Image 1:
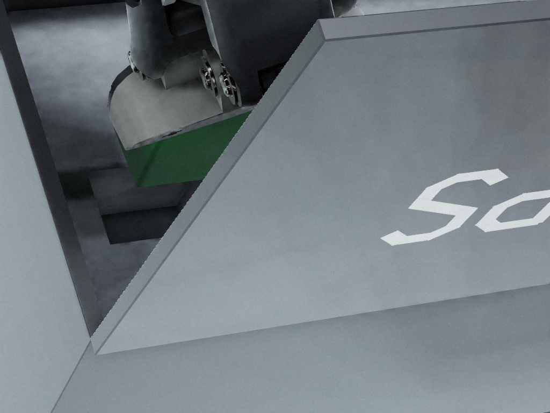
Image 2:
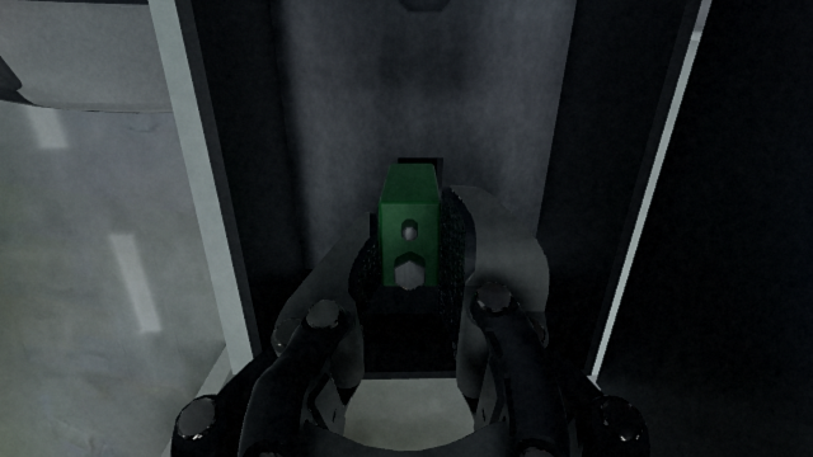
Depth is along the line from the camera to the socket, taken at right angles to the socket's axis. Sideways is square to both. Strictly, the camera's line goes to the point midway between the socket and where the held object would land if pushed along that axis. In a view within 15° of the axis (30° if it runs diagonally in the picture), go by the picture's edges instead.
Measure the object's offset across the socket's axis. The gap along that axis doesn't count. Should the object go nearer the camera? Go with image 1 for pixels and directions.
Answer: Yes
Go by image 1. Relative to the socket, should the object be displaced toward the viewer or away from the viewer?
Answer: Toward the viewer
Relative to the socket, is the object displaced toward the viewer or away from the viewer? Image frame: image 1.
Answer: Away from the viewer
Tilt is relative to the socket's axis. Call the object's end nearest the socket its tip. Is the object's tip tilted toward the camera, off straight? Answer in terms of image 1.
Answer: Yes.
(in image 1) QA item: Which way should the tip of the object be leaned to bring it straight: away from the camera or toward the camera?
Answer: The tip should be leaned 3° away from the camera.
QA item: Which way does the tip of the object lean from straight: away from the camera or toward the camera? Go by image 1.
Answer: The tip leans 3° toward the camera.
